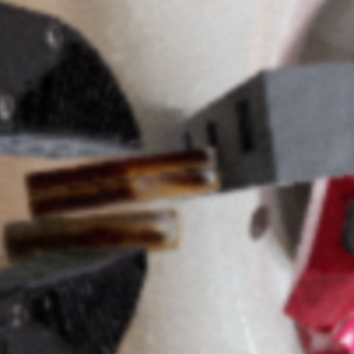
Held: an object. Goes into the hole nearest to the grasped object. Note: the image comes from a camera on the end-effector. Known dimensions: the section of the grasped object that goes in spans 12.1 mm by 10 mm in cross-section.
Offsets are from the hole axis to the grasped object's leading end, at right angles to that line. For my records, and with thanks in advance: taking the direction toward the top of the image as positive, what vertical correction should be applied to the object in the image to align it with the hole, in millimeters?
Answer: +8 mm
